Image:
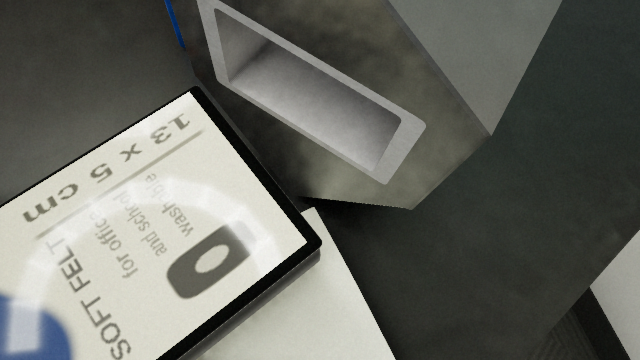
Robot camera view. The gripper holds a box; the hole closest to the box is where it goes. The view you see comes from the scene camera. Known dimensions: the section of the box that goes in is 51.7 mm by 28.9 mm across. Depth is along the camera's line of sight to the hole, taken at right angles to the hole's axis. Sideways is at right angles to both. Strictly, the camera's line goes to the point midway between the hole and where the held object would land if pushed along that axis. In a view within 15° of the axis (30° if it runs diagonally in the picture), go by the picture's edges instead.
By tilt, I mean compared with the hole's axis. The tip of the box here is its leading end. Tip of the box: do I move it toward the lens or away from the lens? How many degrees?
Away from the lens, 11°
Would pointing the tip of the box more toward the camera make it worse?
Yes
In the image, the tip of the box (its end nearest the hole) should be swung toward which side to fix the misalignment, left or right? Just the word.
left
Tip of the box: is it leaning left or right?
Right.
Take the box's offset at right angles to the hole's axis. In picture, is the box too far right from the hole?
Yes
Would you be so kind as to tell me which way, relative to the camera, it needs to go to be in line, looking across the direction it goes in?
Toward the camera
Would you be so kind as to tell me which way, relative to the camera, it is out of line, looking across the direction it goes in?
Away from the camera
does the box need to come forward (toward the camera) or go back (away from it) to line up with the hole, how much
forward, 3.7 mm
